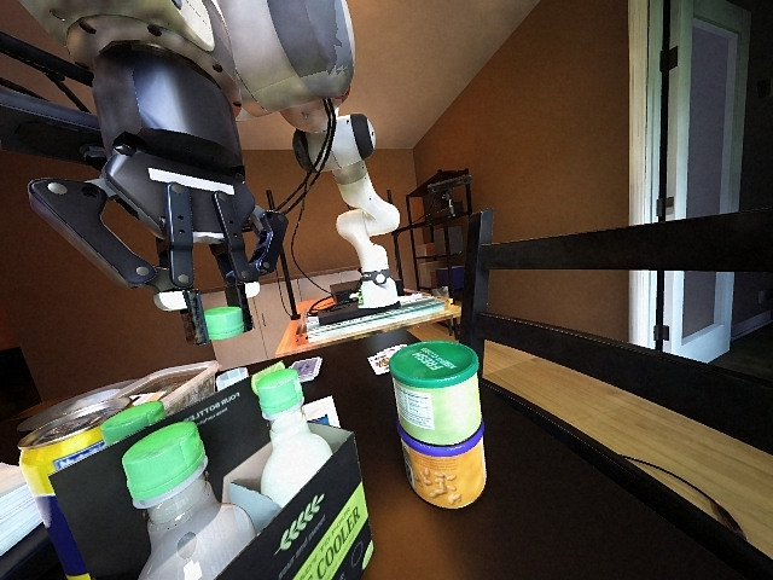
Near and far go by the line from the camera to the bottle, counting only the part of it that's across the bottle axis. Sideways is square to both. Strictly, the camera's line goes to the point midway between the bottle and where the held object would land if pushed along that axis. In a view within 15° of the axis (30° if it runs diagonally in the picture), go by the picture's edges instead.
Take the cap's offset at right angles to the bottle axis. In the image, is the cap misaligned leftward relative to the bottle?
No
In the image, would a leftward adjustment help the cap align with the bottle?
Yes
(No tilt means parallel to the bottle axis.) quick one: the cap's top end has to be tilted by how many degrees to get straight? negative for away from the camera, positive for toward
-8°
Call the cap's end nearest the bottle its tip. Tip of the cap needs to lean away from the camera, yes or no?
No
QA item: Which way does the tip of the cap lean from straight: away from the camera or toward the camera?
The tip leans 8° away from the camera.
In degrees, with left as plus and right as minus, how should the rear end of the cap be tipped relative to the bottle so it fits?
+6°
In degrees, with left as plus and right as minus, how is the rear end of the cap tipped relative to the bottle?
-6°
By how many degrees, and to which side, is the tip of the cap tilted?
6° to the left
